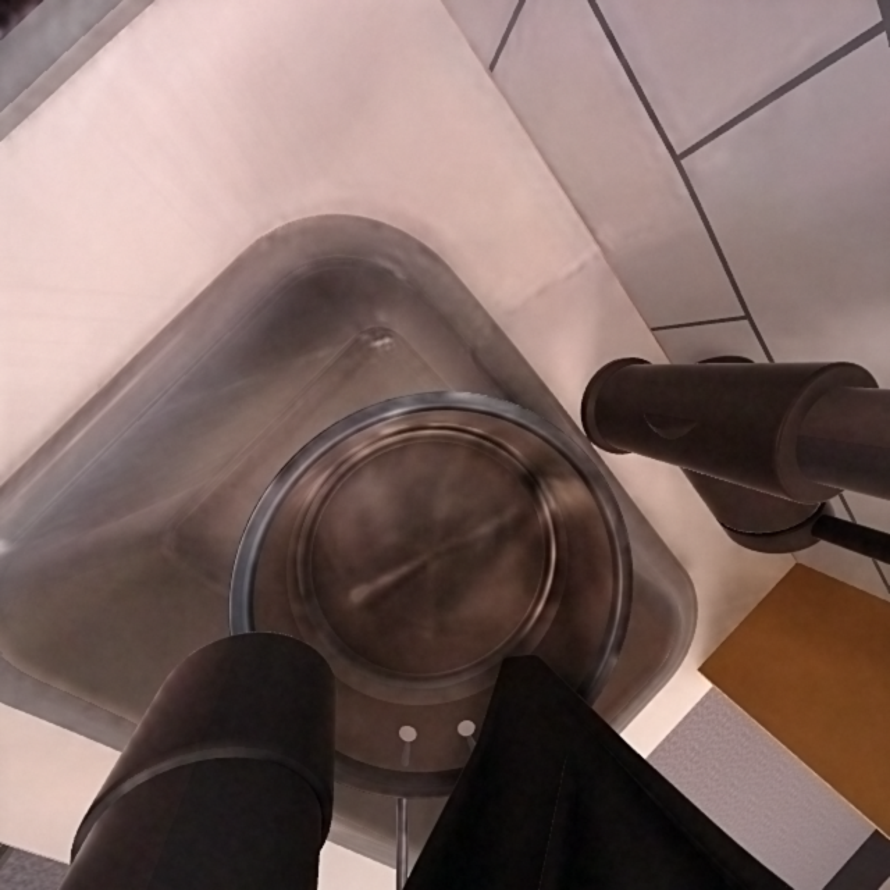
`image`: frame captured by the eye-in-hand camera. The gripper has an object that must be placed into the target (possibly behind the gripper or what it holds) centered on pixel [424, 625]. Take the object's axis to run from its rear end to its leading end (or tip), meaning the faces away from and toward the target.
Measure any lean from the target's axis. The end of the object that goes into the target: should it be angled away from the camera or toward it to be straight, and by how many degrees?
Toward the camera, 11.4°

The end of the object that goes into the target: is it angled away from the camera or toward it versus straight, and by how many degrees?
Away from the camera, 11.4°

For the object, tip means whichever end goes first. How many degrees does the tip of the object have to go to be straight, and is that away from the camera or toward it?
11.4°, toward the camera

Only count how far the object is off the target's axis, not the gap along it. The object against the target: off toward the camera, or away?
toward the camera

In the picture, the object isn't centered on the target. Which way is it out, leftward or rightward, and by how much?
Rightward, 10.4 mm

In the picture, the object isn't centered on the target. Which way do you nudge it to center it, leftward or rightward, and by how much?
Leftward, 10.4 mm
